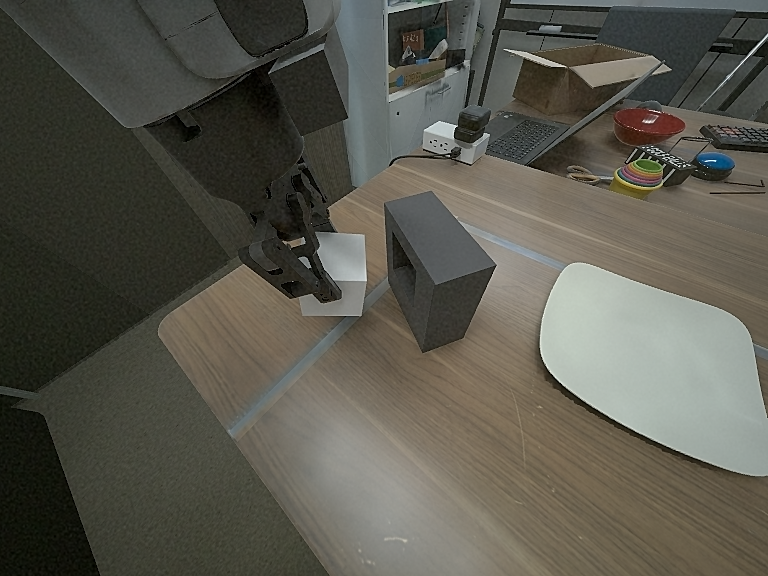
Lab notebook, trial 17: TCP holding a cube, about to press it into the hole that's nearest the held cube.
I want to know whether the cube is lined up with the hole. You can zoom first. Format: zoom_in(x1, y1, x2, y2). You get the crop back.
zoom_in(290, 190, 430, 330)
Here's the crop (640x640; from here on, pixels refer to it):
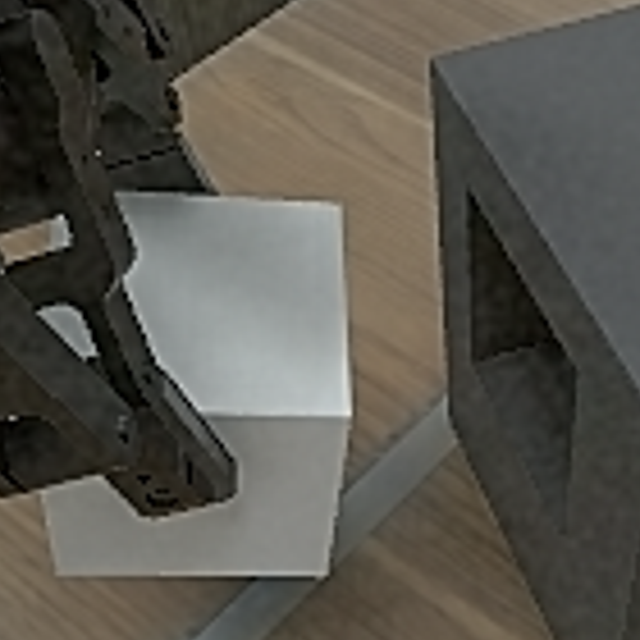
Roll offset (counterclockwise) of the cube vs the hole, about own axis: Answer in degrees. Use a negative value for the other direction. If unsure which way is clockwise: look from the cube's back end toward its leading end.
-3
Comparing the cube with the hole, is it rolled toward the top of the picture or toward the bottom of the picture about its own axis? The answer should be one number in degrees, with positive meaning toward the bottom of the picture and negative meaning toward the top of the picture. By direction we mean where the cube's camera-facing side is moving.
3
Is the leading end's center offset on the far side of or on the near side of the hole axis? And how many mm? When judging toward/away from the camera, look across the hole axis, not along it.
Can't tell exactly from this view: somewhere between 11 mm to the near side and 8 mm to the far side. A closer look or another angle would help.
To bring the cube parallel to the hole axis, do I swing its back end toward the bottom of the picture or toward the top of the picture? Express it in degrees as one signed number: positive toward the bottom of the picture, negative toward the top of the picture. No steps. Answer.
19
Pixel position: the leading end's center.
(333, 394)
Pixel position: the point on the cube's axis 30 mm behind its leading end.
(210, 390)
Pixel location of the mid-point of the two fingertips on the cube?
(200, 367)
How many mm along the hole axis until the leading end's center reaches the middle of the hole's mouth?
46 mm
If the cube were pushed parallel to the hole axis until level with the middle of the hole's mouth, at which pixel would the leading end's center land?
(507, 342)
